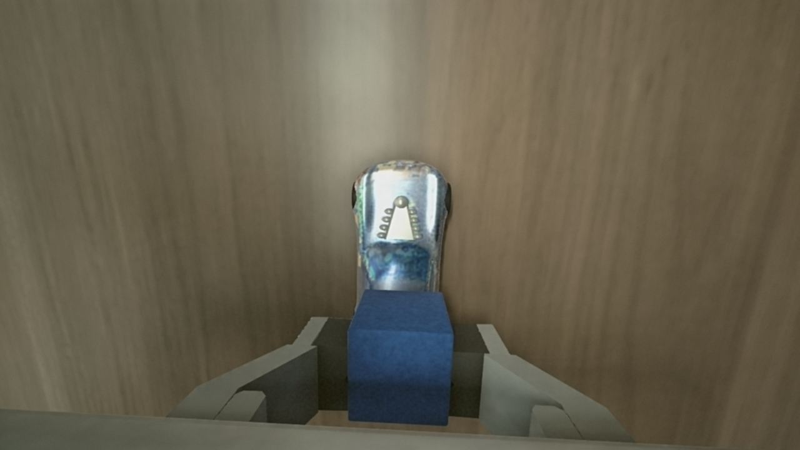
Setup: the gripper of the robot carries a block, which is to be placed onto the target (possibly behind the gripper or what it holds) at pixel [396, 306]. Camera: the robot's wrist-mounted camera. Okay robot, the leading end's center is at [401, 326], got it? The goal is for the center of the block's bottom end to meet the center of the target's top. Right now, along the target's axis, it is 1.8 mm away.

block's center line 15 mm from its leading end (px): [400, 354]

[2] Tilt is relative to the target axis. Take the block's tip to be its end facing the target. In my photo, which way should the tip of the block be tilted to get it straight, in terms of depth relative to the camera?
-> Toward the camera
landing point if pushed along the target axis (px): [402, 323]
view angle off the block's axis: 29.3 degrees
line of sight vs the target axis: 27.6 degrees

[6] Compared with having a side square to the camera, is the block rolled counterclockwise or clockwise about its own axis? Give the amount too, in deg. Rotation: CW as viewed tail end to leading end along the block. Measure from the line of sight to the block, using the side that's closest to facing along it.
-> 1.0 degrees counterclockwise
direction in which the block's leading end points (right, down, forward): [0.03, -0.17, 0.98]

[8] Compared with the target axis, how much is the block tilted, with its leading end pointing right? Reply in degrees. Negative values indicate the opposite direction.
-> -0.3

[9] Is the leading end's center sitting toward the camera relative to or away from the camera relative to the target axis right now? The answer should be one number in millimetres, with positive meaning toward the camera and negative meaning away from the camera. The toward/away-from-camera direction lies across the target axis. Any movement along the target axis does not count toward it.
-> -6.0

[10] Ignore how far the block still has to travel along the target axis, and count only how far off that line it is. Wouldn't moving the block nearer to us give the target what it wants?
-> Yes
